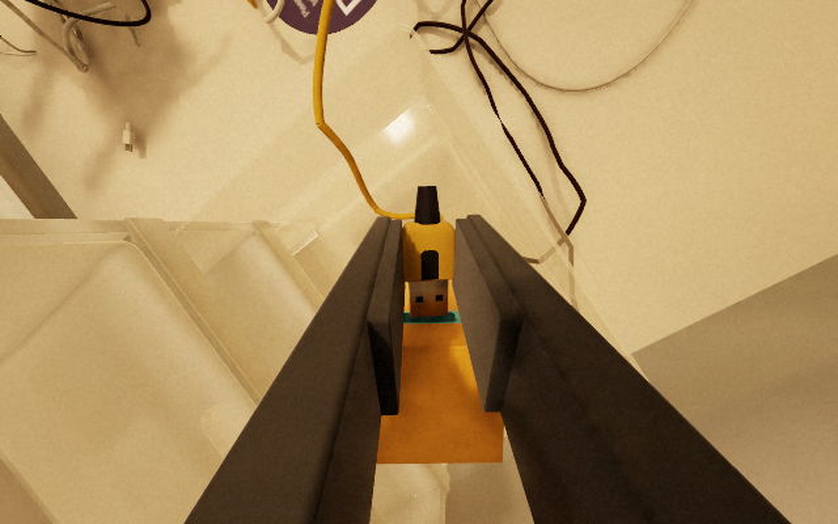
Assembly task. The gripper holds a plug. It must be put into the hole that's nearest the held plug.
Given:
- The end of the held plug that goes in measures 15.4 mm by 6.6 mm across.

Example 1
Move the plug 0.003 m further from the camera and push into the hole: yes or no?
No. Tilt the plug's rear end 10° further from the camera, pivoting on its leading end. Twist it 7° clockwise, as seen from its rear end. Then make that move, and guide it straight in.
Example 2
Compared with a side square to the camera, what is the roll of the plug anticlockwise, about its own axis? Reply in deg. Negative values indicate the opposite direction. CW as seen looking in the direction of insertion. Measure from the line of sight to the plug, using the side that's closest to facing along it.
9
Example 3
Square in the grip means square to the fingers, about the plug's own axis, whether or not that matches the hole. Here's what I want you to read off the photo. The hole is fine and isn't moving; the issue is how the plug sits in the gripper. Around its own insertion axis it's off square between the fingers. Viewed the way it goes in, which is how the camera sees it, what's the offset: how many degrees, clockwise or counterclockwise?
6 degrees counterclockwise
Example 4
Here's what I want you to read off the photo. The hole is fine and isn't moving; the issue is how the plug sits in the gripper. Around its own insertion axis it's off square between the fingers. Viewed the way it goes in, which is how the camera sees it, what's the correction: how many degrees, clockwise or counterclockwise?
6 degrees clockwise
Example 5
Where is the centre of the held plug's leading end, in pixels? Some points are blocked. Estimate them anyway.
(428, 313)
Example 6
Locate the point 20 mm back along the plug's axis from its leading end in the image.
(427, 253)
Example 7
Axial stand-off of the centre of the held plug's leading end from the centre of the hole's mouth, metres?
0.003 m
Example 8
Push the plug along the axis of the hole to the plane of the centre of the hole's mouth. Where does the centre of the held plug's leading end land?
(428, 320)
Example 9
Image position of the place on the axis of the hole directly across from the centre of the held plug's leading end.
(428, 309)
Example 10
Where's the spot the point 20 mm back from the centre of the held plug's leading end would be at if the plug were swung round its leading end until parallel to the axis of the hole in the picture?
(427, 251)
